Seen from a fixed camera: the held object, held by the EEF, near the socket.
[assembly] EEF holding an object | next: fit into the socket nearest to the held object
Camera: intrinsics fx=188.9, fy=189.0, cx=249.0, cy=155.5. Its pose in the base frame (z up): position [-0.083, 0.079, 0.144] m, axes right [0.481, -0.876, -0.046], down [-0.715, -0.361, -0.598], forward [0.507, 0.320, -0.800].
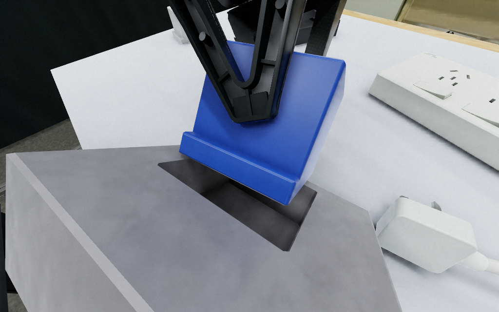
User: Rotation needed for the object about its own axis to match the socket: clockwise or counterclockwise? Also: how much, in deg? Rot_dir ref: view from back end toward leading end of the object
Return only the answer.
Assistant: Clockwise, 1°

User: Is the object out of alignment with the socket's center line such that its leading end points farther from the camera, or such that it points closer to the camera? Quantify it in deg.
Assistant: Closer, 1°

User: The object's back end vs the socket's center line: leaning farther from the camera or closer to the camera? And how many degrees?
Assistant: Farther, 1°

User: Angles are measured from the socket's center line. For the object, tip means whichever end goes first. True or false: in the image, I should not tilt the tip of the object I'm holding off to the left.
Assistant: False

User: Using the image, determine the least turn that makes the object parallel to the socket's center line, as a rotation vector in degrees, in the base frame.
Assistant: [3, 0, -2]

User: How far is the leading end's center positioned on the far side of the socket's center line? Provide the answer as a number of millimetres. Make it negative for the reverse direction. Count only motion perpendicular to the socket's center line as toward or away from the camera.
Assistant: +12

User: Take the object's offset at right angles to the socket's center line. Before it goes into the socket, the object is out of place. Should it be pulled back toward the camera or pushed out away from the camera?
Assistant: Pulled back

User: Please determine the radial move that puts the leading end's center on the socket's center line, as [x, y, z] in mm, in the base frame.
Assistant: [-8.5, -4.4, 7.5]

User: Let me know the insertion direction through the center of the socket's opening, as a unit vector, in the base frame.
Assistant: [-0.68, 0.06, -0.73]

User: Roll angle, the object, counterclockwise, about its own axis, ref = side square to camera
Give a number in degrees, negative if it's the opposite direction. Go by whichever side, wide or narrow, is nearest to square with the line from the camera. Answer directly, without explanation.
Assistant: -20

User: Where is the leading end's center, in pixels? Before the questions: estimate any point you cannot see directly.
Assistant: (255, 165)

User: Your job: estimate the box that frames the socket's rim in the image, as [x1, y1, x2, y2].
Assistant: [155, 151, 317, 254]

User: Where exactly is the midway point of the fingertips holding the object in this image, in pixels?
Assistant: (277, 120)

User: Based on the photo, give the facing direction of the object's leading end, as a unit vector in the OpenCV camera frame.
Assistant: [-0.29, 0.93, 0.24]

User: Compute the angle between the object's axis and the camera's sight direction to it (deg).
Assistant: 74°

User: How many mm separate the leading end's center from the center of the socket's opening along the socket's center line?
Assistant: 3 mm

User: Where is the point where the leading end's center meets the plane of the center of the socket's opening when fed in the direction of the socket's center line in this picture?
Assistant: (254, 170)

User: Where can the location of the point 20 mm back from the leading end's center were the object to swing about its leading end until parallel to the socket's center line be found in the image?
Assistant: (271, 125)

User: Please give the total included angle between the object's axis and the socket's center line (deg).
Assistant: 3°
